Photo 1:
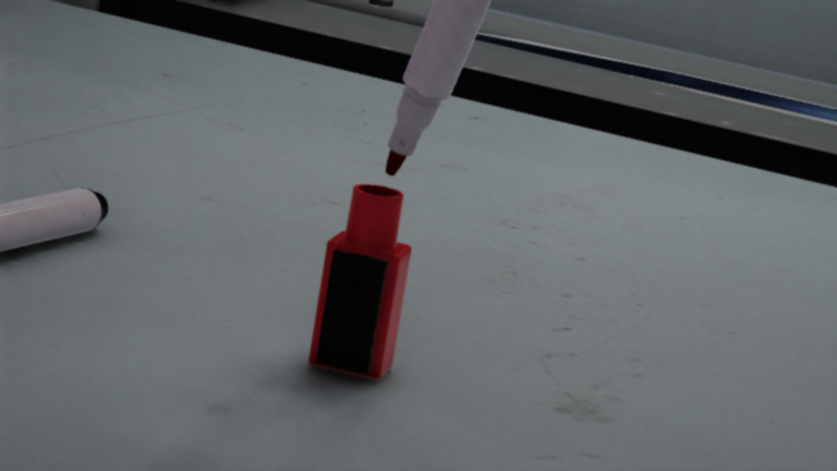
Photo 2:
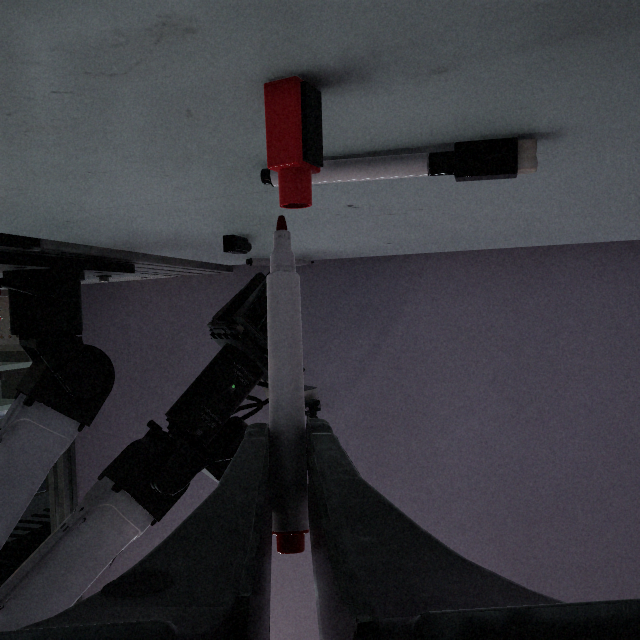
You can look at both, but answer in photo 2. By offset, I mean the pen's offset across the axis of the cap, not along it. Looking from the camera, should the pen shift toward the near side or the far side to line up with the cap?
Near side
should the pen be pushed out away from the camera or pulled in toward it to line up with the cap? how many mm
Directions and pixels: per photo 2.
pulled in toward the camera, 1.7 mm
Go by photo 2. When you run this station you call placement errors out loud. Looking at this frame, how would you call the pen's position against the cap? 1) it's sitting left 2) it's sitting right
1
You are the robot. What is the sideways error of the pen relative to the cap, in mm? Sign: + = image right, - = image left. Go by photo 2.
-4.2 mm
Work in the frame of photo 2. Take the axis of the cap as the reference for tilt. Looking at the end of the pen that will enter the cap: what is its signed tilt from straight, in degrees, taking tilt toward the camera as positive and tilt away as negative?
-16.7°
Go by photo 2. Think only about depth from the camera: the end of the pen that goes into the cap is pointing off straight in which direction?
Away from the camera
